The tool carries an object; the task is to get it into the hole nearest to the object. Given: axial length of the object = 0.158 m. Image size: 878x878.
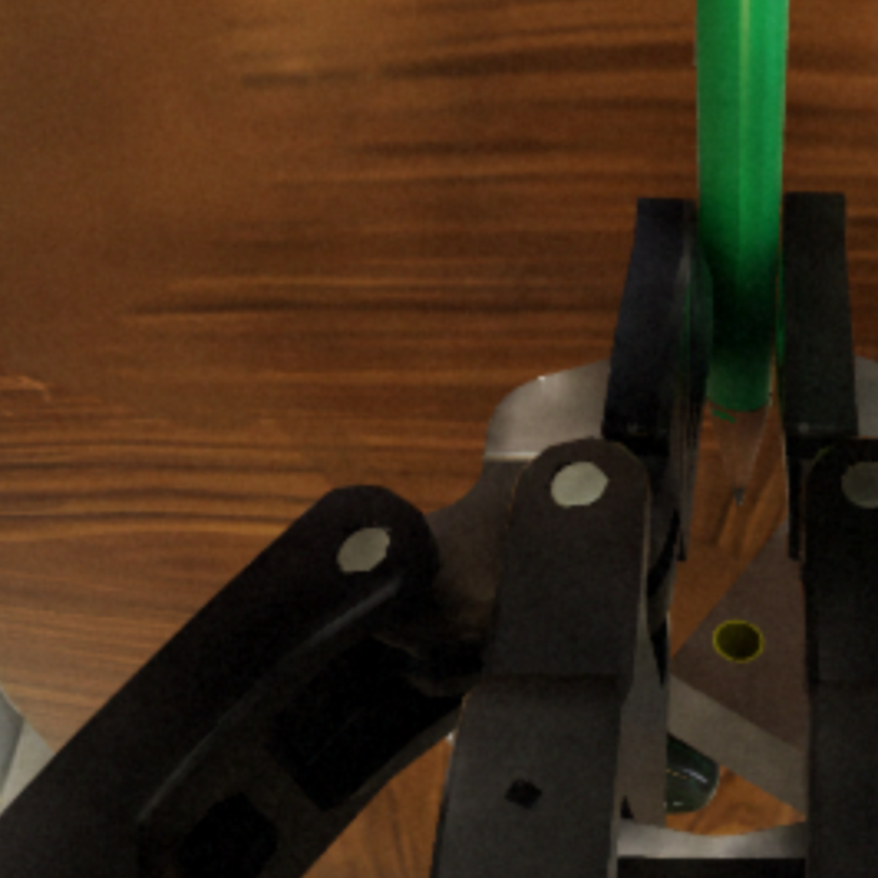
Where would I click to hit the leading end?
[738, 505]
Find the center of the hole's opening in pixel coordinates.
[738, 641]
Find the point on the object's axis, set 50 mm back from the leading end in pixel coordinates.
[741, 232]
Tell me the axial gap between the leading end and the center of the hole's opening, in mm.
32.6 mm
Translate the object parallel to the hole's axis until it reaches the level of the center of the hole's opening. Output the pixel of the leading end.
[738, 622]
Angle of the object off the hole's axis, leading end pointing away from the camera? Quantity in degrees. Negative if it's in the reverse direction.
0
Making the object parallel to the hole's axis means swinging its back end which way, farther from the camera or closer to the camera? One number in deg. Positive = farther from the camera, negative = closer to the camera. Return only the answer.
0
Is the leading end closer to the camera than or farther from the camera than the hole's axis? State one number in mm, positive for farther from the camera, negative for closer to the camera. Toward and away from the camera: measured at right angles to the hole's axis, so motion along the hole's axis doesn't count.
3.6
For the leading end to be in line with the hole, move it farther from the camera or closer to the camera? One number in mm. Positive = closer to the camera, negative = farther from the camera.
3.6
